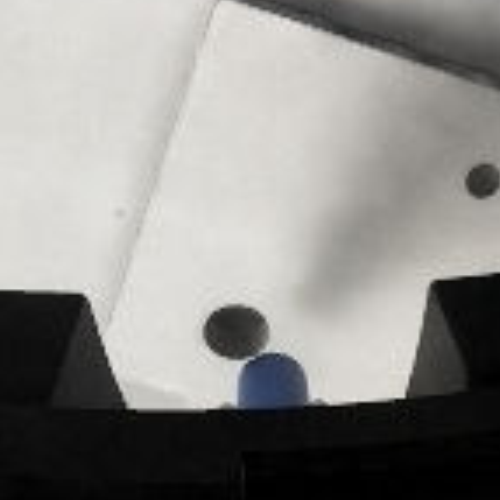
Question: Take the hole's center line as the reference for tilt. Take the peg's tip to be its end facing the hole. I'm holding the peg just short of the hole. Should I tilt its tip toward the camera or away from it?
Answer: Toward the camera.
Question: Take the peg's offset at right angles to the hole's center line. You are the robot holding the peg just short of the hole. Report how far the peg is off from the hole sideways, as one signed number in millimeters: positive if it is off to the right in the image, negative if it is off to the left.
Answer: +8.6 mm
